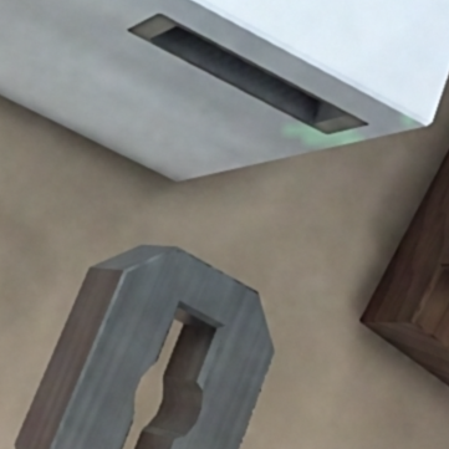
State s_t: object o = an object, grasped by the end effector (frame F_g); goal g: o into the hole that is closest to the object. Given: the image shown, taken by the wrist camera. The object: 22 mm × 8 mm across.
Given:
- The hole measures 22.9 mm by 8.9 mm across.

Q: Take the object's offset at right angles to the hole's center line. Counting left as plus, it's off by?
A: -2.9 mm
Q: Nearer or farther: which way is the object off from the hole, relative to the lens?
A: Farther
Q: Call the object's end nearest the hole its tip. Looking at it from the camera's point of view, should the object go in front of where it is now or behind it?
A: front
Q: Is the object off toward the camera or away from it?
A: away
